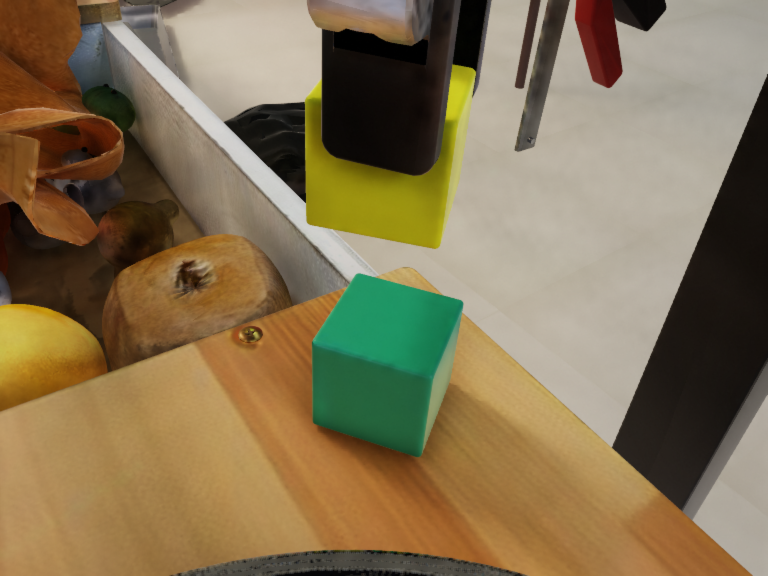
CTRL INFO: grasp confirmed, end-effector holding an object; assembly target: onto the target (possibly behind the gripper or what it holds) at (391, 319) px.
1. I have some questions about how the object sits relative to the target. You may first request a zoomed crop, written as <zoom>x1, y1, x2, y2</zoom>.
<zoom>220, 100, 550, 430</zoom>
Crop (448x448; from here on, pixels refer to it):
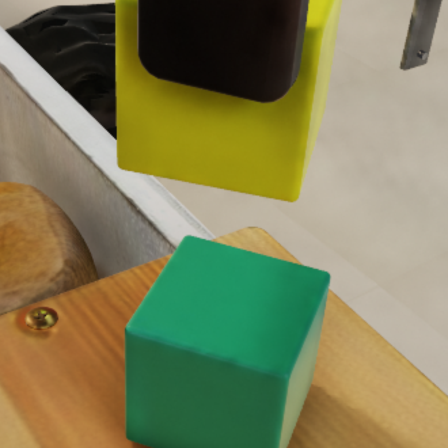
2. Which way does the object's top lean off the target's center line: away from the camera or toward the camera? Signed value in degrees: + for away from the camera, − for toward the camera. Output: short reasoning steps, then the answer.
If it were straight, the object would be seen about 58° from end-on
It's seen about 57° from end-on
Its top leans 58 - 57 = 1° toward the camera, so its bottom points away from the camera
=> -1
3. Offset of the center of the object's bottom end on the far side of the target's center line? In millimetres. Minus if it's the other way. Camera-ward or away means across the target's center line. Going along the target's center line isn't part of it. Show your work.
Bottom at [226, 140], target at [232, 297]
Gap along the axis ≈ 25.6 mm
Pushed straight on, it lands at [217, 258]
Its miss has a component of 37.6 px away from the camera
Scale that way ≈ 3.57 px/mm
Offset = 37.6 / 3.57 = 10.5 mm
=> 10.5
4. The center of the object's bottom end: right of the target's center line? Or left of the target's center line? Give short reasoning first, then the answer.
Bottom at [226, 140], target at [232, 297]
Gap along the axis ≈ 25.6 mm
Pushed straight on, it lands at [217, 258]
Its miss has a component of 18.4 px left
Scale that way ≈ 5.54 px/mm
Offset = 18.4 / 5.54 = 3.3 mm
=> left
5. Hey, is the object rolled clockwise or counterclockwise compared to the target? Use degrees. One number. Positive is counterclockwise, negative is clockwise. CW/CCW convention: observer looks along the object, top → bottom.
6
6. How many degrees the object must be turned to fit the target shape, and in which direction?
6° clockwise
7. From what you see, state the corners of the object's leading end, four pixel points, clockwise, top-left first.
[166, 84], [325, 112], [297, 206], [115, 171]
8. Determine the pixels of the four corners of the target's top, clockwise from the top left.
[186, 231], [332, 270], [288, 376], [123, 327]
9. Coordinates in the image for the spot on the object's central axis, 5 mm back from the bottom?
[228, 114]
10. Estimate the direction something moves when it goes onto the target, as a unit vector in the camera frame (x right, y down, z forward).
[-0.06, 0.78, 0.63]
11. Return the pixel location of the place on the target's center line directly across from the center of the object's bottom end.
[243, 176]
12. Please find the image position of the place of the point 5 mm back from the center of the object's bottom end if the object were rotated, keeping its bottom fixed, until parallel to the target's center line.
[228, 114]
